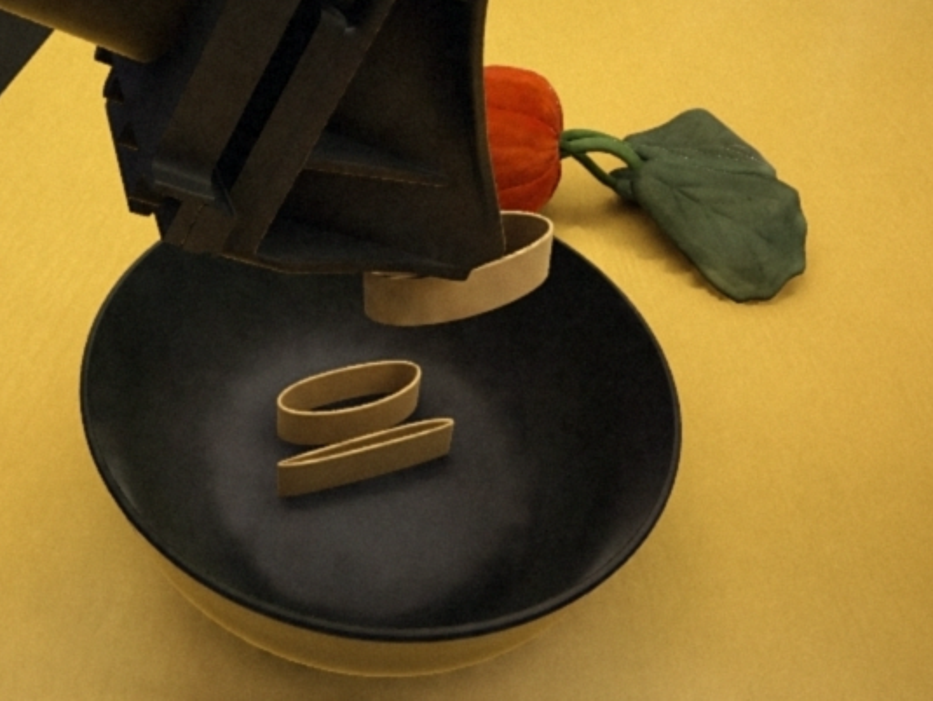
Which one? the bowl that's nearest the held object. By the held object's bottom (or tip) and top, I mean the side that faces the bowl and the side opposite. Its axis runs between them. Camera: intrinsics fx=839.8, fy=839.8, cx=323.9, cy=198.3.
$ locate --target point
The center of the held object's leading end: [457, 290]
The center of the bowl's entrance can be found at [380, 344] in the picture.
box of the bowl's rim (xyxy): [89, 183, 671, 628]
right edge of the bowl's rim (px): [674, 396]
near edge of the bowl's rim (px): [324, 619]
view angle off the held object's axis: 50 degrees
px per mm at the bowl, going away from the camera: 2.4
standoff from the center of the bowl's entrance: 30 mm
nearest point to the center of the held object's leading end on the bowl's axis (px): [389, 266]
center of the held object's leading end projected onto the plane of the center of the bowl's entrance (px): [442, 368]
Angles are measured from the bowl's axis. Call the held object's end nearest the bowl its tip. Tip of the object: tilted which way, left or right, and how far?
6° to the right
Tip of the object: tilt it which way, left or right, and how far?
6° to the left
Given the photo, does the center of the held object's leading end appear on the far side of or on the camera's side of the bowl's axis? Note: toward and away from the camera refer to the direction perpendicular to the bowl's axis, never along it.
camera's side
